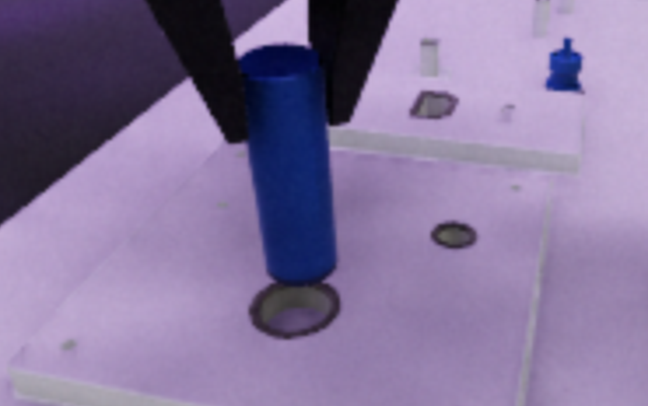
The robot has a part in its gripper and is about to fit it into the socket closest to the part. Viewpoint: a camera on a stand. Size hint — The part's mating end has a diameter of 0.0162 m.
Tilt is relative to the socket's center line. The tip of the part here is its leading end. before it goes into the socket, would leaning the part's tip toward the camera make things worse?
no
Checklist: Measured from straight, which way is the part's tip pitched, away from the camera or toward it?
The tip is pitched 2.6° away from the camera.
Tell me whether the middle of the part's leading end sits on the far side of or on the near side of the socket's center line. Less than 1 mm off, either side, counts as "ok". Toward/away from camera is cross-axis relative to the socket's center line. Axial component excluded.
near side
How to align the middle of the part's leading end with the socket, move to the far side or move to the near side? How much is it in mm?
far side, 3.9 mm
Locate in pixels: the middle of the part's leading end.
(302, 264)
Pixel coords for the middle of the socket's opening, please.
(295, 306)
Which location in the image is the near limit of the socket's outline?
(297, 330)
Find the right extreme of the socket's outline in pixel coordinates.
(331, 301)
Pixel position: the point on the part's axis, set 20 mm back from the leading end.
(293, 191)
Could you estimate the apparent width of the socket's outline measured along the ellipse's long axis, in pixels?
73 px
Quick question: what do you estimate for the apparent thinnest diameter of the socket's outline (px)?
47 px
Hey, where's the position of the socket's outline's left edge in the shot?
(258, 311)
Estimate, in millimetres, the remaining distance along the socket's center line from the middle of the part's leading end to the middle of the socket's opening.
15.3 mm
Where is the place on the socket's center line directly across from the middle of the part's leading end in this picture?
(289, 255)
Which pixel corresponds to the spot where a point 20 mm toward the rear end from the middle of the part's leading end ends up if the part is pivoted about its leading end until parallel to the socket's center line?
(294, 189)
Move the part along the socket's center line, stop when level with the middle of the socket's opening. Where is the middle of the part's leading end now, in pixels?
(307, 315)
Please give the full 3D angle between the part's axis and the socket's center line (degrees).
2.7°
